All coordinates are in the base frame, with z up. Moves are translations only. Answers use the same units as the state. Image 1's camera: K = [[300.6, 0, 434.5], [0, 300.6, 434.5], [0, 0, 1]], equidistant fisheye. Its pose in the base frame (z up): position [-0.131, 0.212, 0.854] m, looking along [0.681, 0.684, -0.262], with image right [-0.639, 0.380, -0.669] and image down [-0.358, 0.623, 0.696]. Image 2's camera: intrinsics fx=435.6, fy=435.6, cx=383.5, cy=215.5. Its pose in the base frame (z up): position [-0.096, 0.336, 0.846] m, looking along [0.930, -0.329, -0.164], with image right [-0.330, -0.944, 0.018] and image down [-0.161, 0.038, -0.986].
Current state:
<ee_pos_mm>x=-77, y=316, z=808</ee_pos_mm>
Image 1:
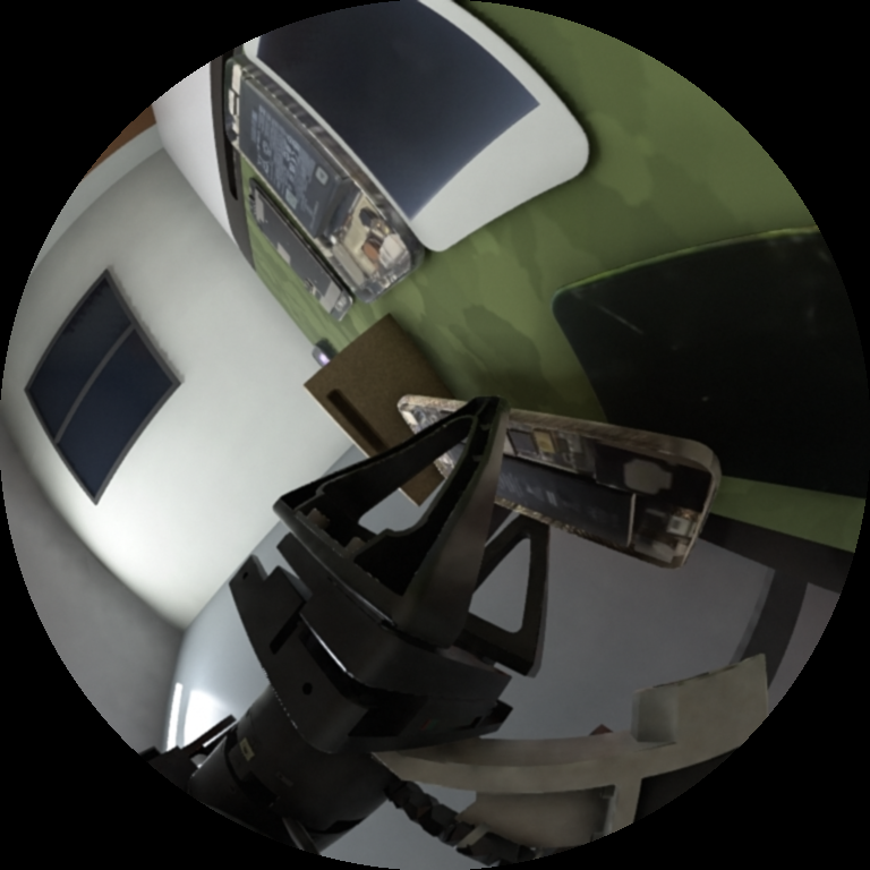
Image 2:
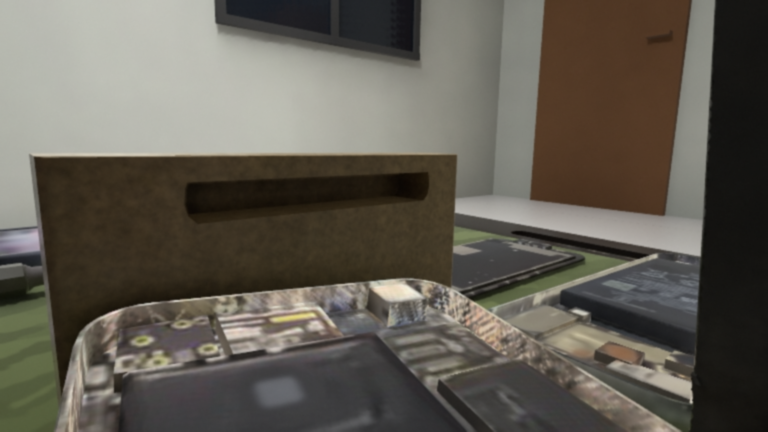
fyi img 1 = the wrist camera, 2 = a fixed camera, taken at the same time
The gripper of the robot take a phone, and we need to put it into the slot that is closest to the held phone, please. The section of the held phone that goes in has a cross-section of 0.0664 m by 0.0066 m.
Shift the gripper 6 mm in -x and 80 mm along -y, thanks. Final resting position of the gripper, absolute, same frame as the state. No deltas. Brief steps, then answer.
Now at x=-77, y=316, z=808
Move by x=-6, y=-80, z=0
x: -77 - 6 = -83
y: 316 - 80 = 236
z: 808 + 0 = 808
Answer: x=-83, y=236, z=808
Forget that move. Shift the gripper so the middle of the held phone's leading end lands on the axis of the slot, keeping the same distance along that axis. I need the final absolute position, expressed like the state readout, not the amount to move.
x=-69, y=297, z=826
